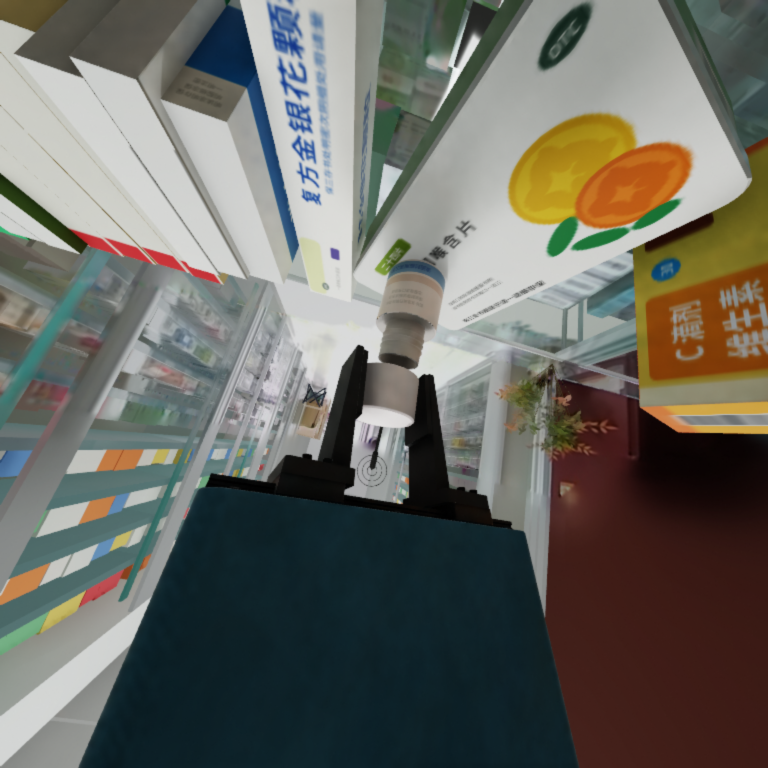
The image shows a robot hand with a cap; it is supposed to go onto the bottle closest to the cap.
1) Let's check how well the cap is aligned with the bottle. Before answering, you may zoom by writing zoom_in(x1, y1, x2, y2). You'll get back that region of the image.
zoom_in(320, 330, 430, 440)
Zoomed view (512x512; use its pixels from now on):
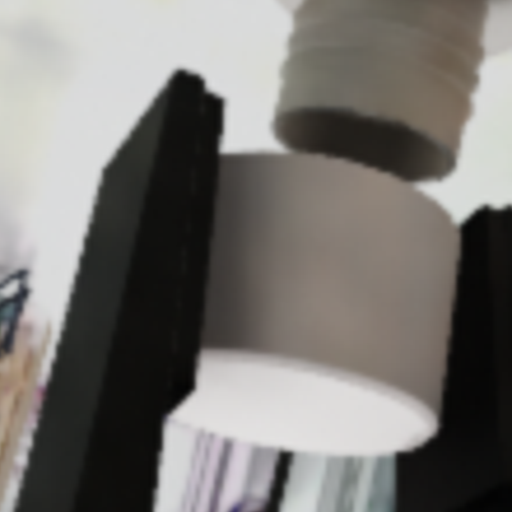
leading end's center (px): (310, 221)
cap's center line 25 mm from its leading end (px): (279, 399)
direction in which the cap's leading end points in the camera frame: [0.16, -0.91, 0.38]
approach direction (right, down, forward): [0.22, -0.94, 0.27]
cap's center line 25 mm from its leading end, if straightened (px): (267, 402)
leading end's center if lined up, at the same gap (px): (344, 230)
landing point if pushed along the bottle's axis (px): (329, 140)
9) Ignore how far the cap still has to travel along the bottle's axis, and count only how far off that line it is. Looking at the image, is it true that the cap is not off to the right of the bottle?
Yes
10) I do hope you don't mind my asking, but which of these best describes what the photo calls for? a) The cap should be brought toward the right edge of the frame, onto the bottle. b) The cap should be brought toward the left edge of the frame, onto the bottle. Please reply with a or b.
a
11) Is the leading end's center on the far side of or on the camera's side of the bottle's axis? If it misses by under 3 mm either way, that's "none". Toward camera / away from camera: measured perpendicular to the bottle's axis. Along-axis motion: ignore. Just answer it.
none
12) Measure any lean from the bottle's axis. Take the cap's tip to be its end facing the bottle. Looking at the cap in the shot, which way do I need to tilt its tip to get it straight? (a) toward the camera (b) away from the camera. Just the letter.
a
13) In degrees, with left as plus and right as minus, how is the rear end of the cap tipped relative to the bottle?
-3.3°
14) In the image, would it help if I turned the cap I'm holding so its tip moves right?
Yes
